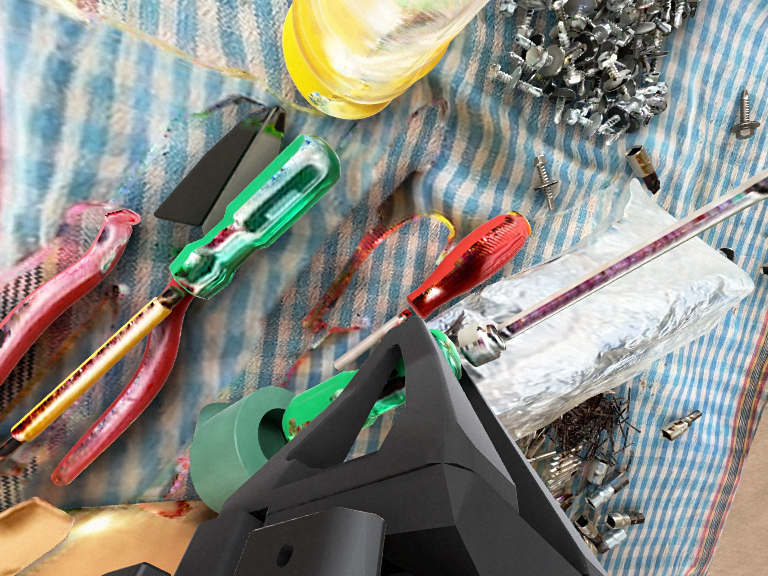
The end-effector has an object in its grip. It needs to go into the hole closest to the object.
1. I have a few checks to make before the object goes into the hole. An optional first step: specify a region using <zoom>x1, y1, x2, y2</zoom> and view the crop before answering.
<zoom>230, 360, 430, 560</zoom>
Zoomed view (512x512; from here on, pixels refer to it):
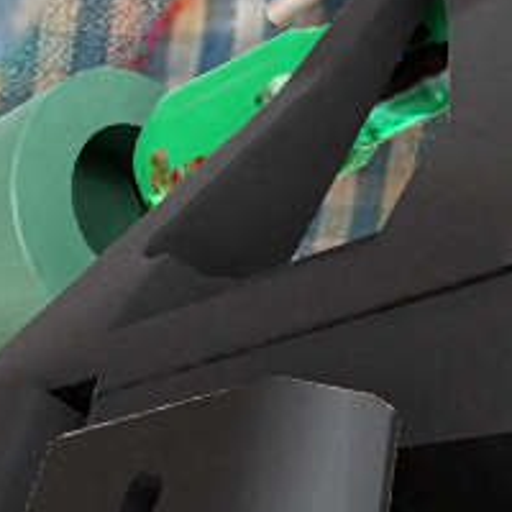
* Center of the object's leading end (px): [174, 174]
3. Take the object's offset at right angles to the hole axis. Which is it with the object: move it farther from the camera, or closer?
Move it closer to the camera, 5.6 mm.
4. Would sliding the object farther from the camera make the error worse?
Yes
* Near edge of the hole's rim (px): [78, 227]
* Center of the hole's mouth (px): [135, 198]
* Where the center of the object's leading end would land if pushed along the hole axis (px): [157, 183]
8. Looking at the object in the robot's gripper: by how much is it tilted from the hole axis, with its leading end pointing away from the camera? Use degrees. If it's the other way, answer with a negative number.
1
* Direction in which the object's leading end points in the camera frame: [-0.75, 0.50, 0.43]
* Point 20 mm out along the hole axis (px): [220, 154]
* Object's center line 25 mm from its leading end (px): [280, 118]
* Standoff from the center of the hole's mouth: 4.2 mm
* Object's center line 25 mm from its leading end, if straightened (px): [282, 119]
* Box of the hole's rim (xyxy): [71, 123, 192, 278]
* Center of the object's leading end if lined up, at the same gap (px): [152, 189]
